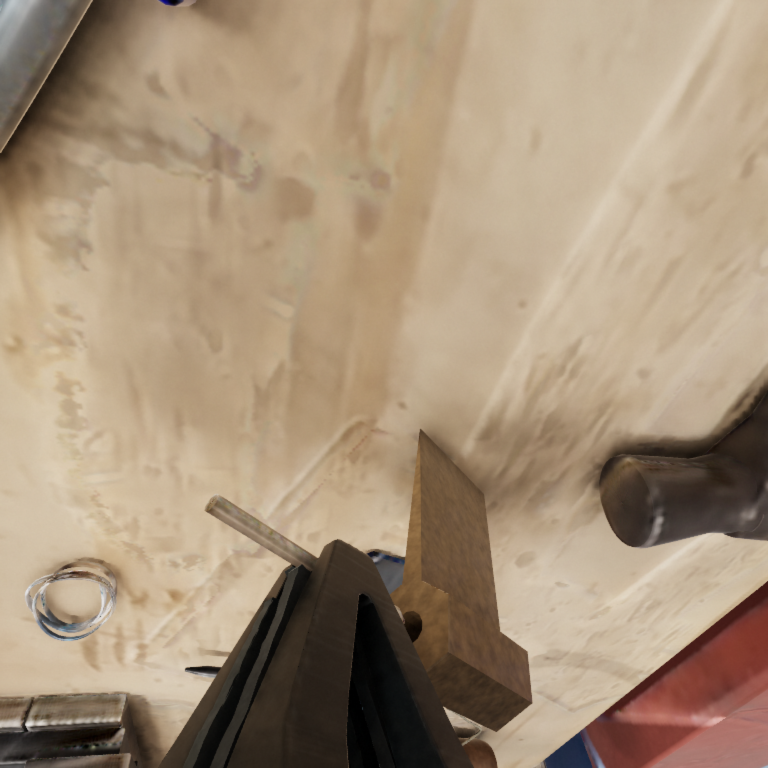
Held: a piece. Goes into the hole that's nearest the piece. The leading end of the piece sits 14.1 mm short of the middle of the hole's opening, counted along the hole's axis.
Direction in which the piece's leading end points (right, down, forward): [0.64, 0.61, 0.47]
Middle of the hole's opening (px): (408,627)
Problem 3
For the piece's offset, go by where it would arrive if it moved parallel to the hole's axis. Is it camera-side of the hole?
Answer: Yes.
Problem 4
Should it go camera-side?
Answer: No.
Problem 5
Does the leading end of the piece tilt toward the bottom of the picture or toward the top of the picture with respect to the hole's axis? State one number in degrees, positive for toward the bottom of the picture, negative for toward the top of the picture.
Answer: 1
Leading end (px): (402,622)
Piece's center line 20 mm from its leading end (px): (335,580)
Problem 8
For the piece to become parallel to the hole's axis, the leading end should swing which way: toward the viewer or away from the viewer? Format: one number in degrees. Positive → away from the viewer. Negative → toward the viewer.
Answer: 6
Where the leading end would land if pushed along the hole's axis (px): (438,644)
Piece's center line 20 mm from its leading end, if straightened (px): (341,585)
